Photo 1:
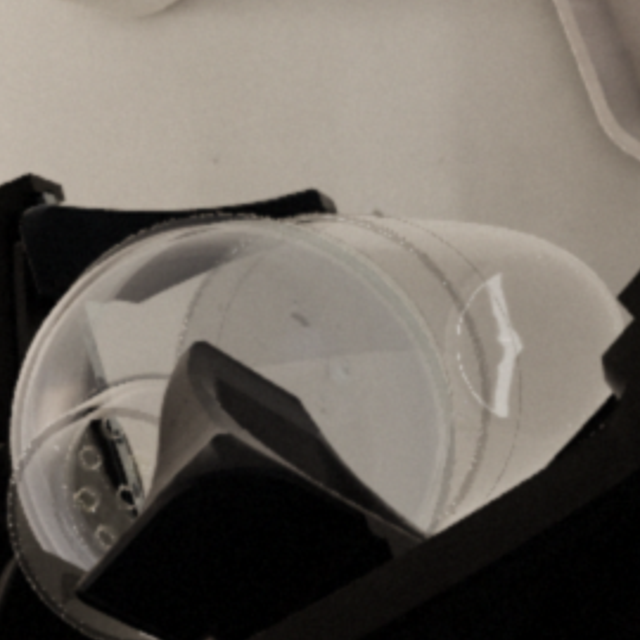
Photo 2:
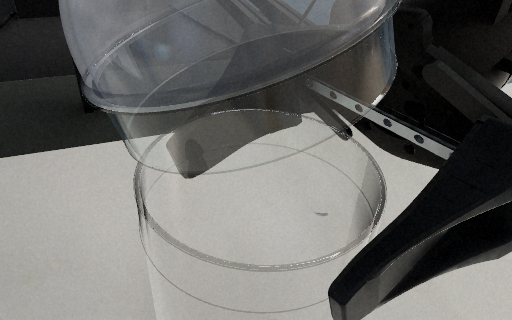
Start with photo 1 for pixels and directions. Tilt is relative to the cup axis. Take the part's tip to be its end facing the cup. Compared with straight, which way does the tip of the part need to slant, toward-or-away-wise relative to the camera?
Toward the camera
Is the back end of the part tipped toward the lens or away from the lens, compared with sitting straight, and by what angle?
Toward the lens, 16°
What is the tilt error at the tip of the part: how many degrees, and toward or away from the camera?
16° away from the camera
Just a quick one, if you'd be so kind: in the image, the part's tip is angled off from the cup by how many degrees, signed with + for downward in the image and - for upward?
-11°
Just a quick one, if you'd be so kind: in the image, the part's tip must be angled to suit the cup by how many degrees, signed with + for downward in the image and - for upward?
+11°
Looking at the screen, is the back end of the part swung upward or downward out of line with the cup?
downward
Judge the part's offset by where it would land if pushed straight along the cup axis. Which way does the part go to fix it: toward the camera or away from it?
Away from the camera, 4 mm.
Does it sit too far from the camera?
No.
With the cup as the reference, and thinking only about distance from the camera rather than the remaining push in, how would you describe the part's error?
Closer to the camera than the target
